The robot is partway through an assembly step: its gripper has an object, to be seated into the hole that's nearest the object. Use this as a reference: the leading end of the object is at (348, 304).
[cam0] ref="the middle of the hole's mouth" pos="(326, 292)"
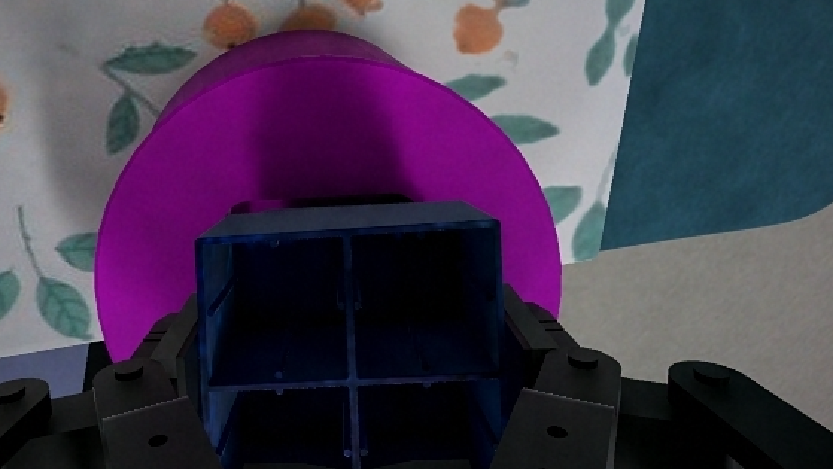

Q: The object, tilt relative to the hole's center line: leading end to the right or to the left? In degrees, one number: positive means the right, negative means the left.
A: 0.3

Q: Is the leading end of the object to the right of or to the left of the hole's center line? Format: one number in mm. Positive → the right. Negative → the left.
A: 6.5

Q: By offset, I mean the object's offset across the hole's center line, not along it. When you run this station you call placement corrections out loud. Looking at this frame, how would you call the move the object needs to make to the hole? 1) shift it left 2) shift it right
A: 1

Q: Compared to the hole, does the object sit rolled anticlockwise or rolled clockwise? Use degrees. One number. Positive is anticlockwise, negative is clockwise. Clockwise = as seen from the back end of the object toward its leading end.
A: -0.6

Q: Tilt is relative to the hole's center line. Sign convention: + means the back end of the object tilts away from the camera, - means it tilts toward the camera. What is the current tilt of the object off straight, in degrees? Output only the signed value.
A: -8.0

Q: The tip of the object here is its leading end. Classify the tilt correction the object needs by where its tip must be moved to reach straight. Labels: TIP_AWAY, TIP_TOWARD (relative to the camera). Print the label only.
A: TIP_TOWARD
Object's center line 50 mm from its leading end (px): (351, 372)
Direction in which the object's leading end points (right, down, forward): [0.03, -0.03, 1.00]
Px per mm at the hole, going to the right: 3.3
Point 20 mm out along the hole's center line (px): (325, 321)
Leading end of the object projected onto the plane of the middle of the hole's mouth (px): (347, 293)
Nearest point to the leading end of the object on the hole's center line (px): (325, 303)
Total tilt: 8.0°
